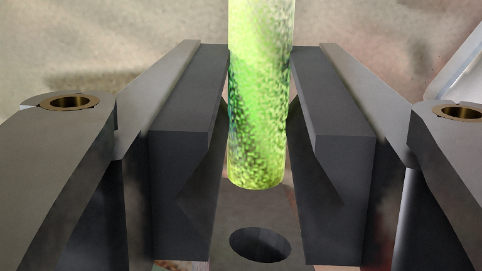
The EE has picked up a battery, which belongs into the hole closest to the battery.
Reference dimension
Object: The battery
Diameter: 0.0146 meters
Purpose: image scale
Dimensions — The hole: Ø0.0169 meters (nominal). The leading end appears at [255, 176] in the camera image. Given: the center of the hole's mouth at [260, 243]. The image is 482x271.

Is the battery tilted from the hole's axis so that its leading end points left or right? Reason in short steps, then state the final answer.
Leading end at [255, 176]
30 mm back along its center line: [259, 64]
If it were straight, that would be at [274, 63]
The difference has a component of 14.4 px left
At about 4.23 px/mm, that's 14.4 / 4.23 = 3.4 mm
Its rear end leans asin(3.4 / 30) = 7° that way, so its leading end points right
So: right
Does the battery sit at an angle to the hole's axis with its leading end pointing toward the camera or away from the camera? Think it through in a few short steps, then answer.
Leading end at [255, 176]
30 mm back along its center line: [259, 64]
If it were straight, that would be at [274, 63]
The difference has a component of 2.2 px toward the camera
At about 0.88 px/mm, that's 2.2 / 0.88 = 2.5 mm
Its rear end leans asin(2.5 / 30) = 5° that way, so its leading end points away from the camera
So: away
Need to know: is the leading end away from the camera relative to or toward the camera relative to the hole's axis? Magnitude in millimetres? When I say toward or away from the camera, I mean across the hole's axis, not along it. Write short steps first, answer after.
Leading end at [255, 176], hole at [260, 243]
Gap along the axis ≈ 18.3 mm
Pushed straight in, it lands at [245, 236]
Its miss has a component of 4.3 px away from the camera
Scale that way ≈ 1.99 px/mm
Offset = 4.3 / 1.99 = 2.2 mm
So: away, 2.2 mm
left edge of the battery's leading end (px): [227, 174]
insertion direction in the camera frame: [-0.14, 0.93, 0.35]
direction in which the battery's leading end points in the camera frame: [-0.02, 0.91, 0.42]
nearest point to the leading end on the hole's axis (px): [271, 183]
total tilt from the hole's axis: 8 deg
